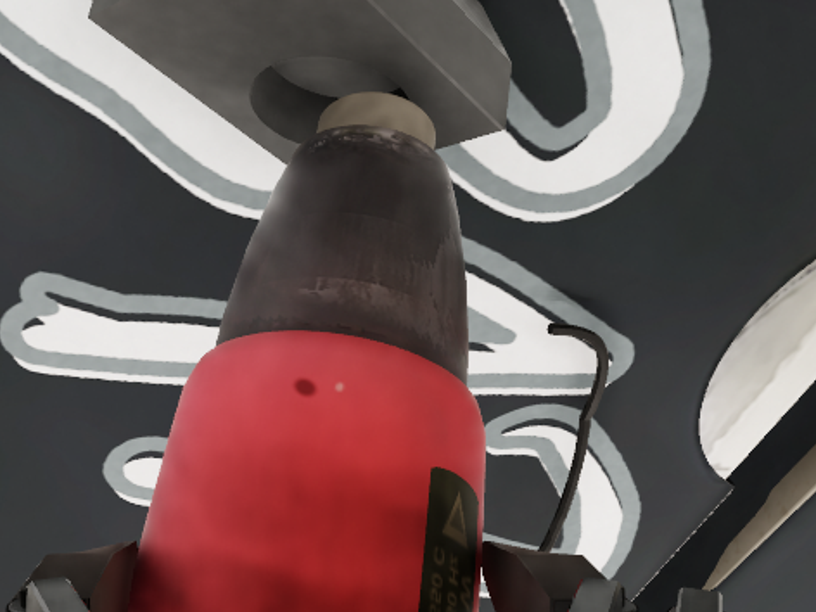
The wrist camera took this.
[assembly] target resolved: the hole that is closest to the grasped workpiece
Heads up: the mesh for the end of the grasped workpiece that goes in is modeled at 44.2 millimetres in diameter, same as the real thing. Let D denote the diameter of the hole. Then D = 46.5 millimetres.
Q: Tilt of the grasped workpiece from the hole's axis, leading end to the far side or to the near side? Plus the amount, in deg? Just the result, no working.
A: 7 deg to the far side

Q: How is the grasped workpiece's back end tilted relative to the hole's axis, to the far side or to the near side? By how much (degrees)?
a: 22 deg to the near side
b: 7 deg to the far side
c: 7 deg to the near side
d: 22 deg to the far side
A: c

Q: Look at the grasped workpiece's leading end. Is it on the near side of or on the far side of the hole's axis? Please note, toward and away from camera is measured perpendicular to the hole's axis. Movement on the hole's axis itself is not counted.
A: Near side

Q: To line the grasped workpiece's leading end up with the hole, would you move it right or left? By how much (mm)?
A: 13.8 mm left

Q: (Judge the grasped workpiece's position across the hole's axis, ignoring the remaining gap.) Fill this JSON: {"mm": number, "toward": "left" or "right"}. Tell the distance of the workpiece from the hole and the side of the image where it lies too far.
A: {"mm": 13.8, "toward": "right"}
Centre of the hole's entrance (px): (330, 107)
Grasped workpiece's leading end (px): (376, 130)
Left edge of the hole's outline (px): (249, 95)
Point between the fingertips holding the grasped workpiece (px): (308, 543)
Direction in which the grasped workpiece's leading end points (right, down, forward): [0.17, -0.87, 0.47]
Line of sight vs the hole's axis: 56 deg
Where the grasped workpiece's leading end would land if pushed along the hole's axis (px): (381, 99)
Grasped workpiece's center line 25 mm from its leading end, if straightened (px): (364, 210)
